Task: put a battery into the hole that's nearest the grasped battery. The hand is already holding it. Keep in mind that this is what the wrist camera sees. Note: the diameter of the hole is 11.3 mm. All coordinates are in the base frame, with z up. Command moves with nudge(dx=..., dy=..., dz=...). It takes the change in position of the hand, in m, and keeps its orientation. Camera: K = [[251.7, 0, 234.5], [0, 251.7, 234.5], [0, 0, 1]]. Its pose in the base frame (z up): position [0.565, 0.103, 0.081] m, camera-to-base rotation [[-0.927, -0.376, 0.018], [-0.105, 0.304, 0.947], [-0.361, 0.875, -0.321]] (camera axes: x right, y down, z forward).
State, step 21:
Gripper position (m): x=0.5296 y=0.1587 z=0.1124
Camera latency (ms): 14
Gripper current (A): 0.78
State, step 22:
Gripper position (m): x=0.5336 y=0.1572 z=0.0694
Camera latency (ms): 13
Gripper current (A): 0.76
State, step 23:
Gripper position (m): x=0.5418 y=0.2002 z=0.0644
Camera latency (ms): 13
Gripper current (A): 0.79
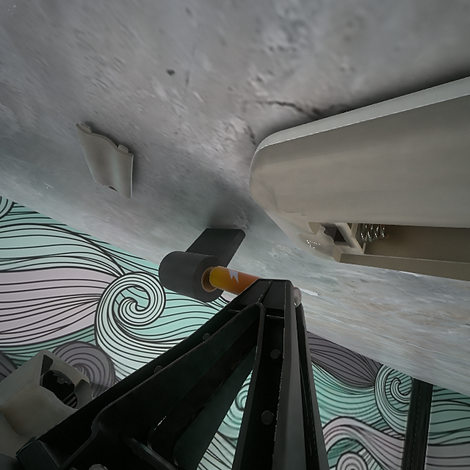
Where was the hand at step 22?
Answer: x=0.5336 y=0.1572 z=0.0694
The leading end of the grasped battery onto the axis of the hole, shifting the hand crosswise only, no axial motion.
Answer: nudge(dx=-0.0022, dy=0.0021, dz=0.0015)
